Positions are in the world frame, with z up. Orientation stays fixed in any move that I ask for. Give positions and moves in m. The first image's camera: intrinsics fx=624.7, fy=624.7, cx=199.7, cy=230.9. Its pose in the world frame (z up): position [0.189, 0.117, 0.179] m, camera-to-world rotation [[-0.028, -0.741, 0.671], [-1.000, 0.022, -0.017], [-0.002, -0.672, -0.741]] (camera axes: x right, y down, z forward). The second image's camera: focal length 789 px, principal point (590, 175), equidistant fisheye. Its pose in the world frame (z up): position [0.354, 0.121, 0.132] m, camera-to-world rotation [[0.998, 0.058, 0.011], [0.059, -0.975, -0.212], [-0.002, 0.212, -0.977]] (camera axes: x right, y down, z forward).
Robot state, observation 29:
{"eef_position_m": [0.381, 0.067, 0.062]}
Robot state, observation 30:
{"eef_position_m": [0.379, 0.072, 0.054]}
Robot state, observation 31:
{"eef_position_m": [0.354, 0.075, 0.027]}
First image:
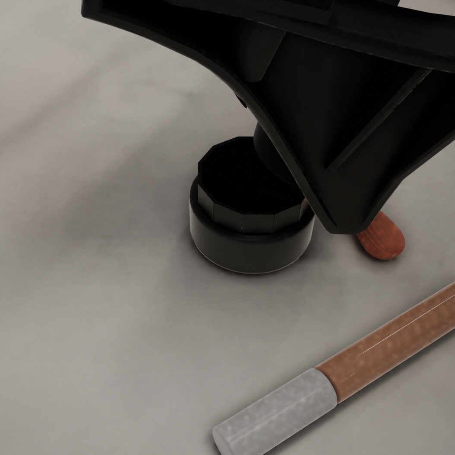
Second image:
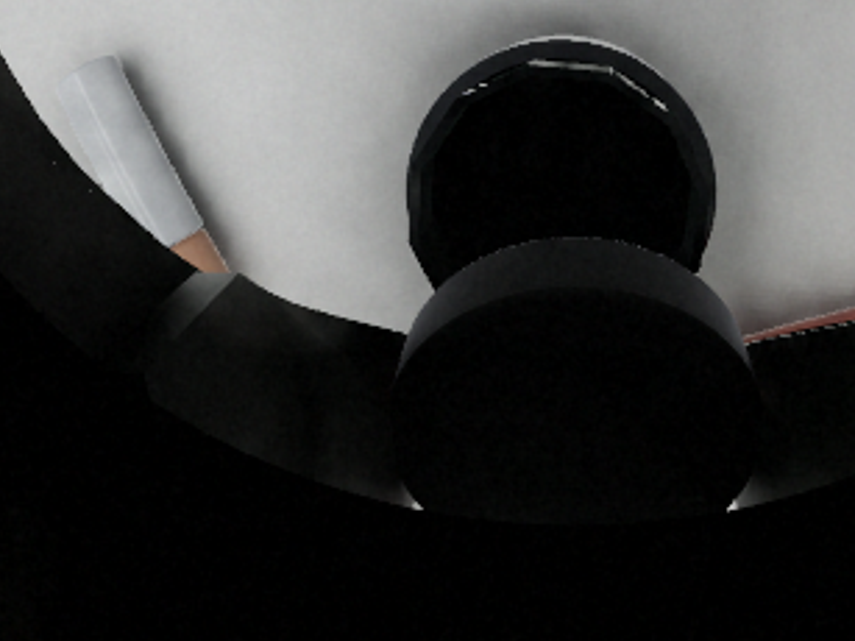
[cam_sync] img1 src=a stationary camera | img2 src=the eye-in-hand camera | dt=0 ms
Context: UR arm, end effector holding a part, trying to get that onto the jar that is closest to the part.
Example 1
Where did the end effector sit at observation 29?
[0.381, 0.067, 0.062]
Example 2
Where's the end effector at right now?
[0.354, 0.075, 0.027]
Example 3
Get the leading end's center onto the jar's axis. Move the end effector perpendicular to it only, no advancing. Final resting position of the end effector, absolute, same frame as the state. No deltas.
[0.350, 0.097, 0.027]
